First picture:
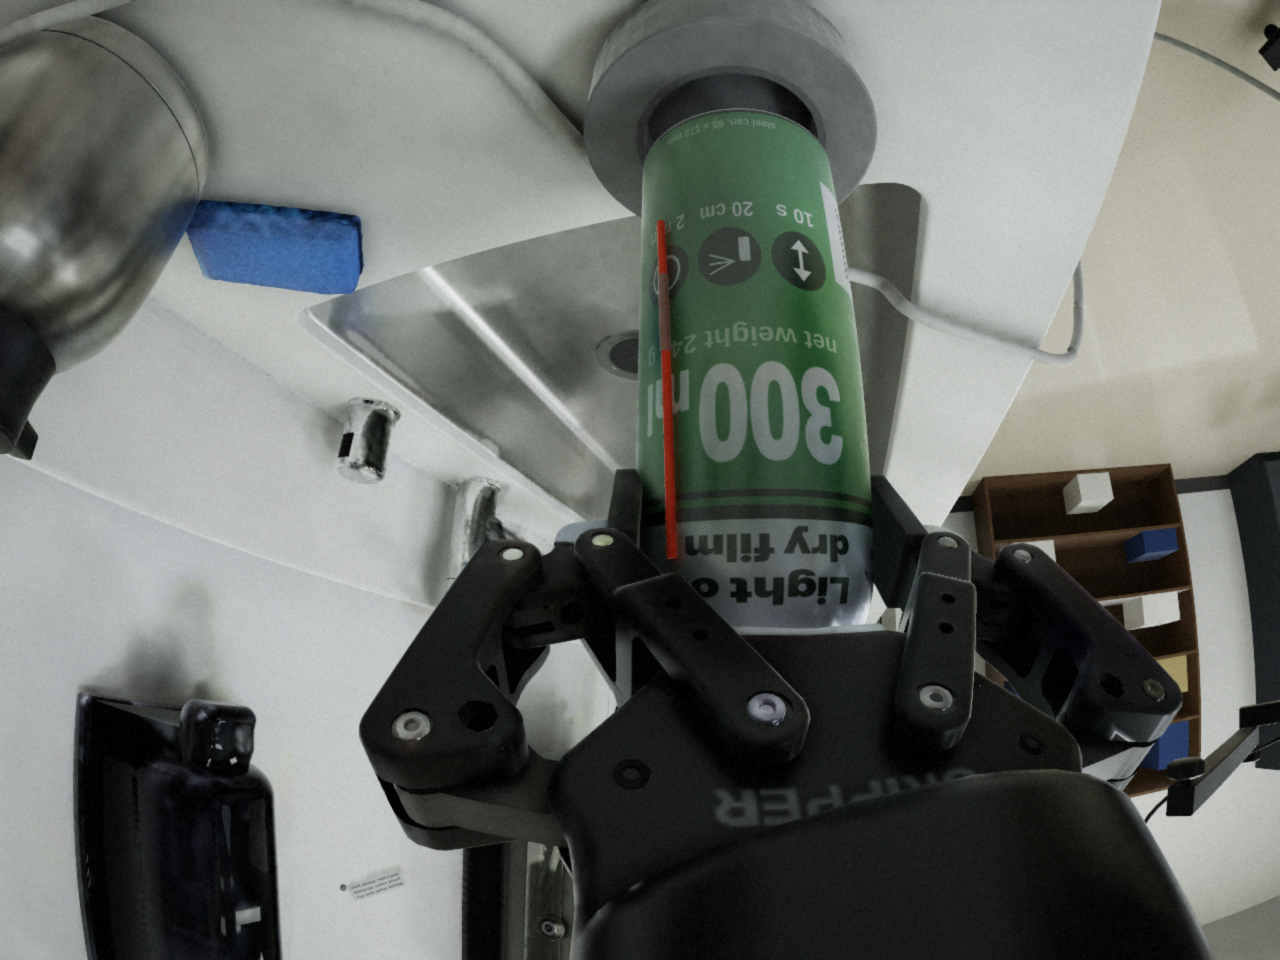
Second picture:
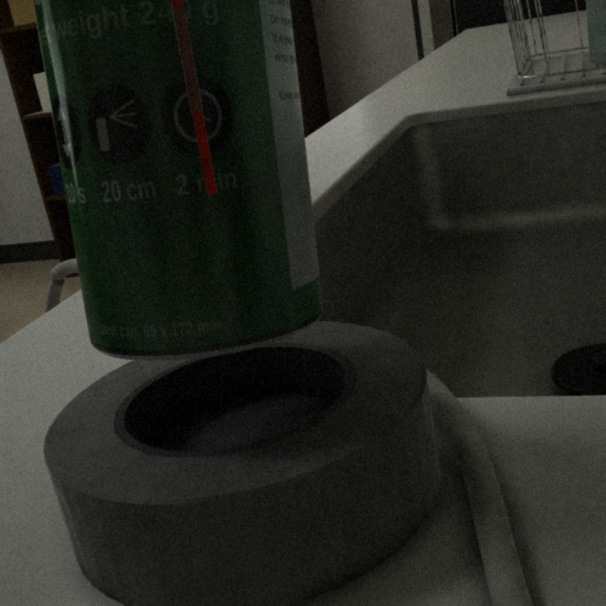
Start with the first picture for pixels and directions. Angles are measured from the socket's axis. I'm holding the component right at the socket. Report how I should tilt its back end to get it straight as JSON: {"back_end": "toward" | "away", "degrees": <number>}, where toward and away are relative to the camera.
{"back_end": "toward", "degrees": 8}
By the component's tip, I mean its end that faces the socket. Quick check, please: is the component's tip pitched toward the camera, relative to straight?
Yes
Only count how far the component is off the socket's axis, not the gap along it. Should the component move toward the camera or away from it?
away
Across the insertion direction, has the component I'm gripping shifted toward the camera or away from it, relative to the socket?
It has shifted toward the camera.
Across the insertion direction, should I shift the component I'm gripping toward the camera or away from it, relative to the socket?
I should shift it away from the camera.
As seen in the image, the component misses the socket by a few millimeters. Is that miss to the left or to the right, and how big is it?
To the right, 1 mm
